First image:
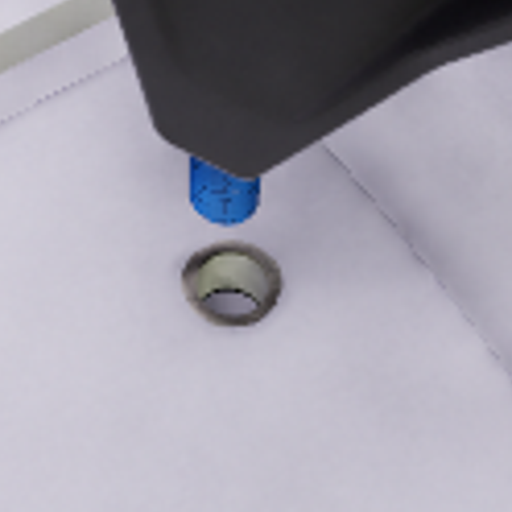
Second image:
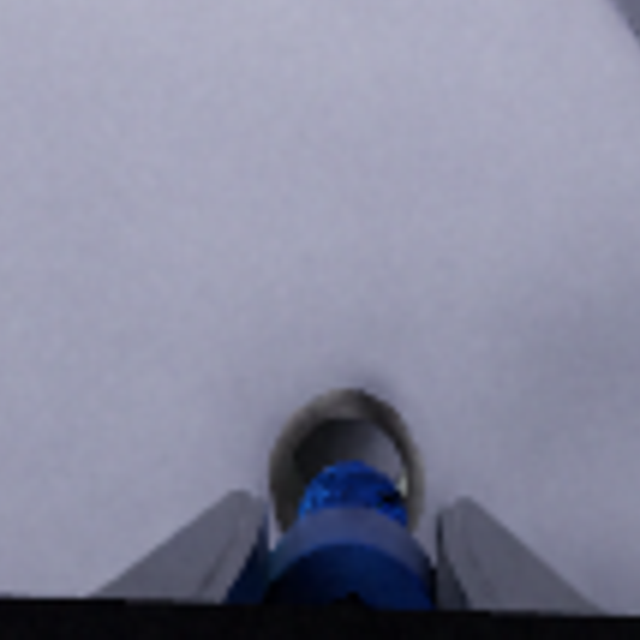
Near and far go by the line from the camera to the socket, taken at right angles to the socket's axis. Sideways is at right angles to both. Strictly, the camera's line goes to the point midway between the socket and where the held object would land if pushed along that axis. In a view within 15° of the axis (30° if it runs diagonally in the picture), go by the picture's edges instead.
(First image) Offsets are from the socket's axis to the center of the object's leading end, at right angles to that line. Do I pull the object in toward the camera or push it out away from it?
Pull it in toward the camera, 0.8 mm.
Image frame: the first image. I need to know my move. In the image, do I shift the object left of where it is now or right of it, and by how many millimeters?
Right of it, 1.6 mm
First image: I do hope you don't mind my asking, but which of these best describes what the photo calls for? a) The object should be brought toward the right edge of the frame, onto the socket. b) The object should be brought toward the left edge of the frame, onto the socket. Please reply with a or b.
a
